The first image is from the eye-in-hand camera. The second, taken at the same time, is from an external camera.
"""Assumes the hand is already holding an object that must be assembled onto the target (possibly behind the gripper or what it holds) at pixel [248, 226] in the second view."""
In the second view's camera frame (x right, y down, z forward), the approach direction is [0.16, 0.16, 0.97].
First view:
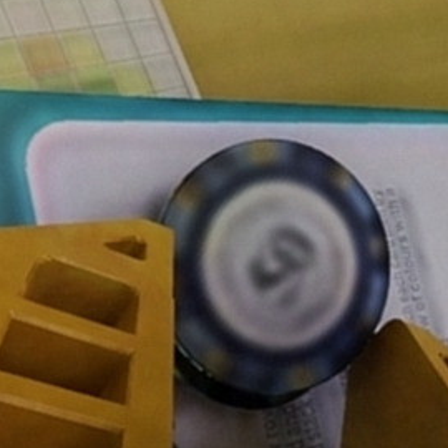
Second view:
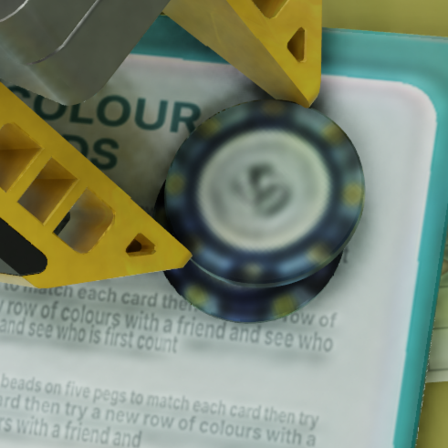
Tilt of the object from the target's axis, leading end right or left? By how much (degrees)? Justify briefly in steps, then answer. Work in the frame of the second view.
Leading end at (265, 195)
10 mm back along its center line: (258, 176)
If it were straight, that would be at (265, 186)
The difference has a component of 6.7 px left
At about 5.12 px/mm, that's 6.7 / 5.12 = 1.3 mm
Its rear end leans asin(1.3 / 10) = 7° that way, so its leading end points right
=> right, 7°

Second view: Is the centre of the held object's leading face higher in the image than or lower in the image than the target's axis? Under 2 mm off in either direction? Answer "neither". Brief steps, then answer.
Leading end at (265, 195), target at (248, 226)
Gap along the axis ≈ 14.6 mm
Pushed straight on, it lands at (265, 208)
Its miss has a component of 17.2 px up in the image
Scale that way ≈ 4.74 px/mm
Offset = 17.2 / 4.74 = 3.6 mm
=> higher

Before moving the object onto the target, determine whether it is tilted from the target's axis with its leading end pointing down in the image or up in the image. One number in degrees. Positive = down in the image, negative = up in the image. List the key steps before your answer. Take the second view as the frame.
Leading end at (265, 195)
10 mm back along its center line: (258, 176)
If it were straight, that would be at (265, 186)
The difference has a component of 10.1 px up in the image
At about 4.97 px/mm, that's 10.1 / 4.97 = 2.0 mm
Its rear end leans asin(2.0 / 10) = 12° that way, so its leading end points down in the image
=> 12
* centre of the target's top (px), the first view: (256, 296)
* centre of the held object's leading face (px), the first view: (274, 266)
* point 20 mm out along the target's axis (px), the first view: (317, 272)
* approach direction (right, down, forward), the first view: [-0.52, 0.23, 0.82]
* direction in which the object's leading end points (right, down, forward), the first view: [-0.39, 0.05, 0.92]
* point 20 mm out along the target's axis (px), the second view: (247, 208)
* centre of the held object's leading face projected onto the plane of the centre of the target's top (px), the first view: (233, 284)

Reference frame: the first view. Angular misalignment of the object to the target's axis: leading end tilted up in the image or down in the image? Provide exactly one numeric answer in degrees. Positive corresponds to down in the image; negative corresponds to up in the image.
-7

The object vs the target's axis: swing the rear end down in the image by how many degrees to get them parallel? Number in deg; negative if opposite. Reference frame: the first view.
-7
